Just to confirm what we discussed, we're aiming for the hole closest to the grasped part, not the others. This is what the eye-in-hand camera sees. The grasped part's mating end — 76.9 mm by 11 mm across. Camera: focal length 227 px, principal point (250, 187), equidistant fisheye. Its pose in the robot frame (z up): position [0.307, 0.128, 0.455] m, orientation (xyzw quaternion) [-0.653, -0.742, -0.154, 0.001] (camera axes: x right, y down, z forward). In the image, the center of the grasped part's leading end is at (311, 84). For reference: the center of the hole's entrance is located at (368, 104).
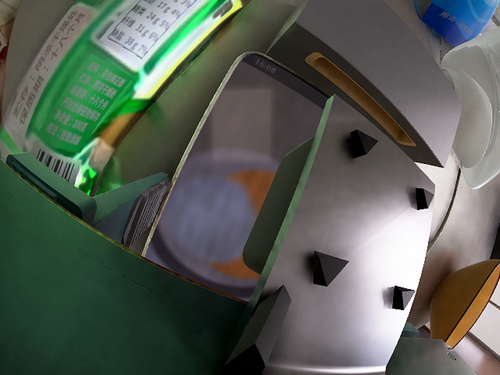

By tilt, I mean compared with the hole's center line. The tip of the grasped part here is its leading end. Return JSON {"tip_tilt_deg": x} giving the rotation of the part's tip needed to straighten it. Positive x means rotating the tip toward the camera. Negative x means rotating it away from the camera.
{"tip_tilt_deg": -6}
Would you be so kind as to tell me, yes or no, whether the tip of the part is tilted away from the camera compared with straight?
No
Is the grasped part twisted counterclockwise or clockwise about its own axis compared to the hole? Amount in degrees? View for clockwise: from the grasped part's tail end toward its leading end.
6° counterclockwise
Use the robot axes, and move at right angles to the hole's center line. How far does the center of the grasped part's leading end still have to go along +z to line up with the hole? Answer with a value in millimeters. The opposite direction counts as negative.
1.5
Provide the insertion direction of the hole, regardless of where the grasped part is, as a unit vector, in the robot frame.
[-0.94, 0.35, 0.00]
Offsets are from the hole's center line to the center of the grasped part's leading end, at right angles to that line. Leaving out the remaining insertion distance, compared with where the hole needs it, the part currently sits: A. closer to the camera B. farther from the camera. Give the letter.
A
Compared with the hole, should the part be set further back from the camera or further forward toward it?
Further back
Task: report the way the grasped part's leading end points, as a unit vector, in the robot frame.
[-0.93, 0.34, 0.11]
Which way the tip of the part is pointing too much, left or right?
It points too much to the right.
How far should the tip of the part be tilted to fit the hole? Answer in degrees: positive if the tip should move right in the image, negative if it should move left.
-2°
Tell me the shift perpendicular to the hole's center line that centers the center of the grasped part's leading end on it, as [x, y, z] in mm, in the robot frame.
[12.4, 32.9, 1.5]
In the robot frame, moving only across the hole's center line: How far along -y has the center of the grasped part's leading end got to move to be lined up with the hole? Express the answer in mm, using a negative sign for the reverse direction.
-32.9
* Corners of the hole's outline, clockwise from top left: (308, 63), (322, 55), (414, 143), (398, 141)
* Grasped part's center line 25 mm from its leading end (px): (288, 125)
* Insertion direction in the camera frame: [0.48, -0.87, -0.11]
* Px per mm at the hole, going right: 1.7
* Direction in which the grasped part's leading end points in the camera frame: [0.49, -0.84, -0.22]
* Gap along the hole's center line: 12.6 mm
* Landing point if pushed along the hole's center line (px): (321, 66)
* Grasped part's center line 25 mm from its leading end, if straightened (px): (289, 125)
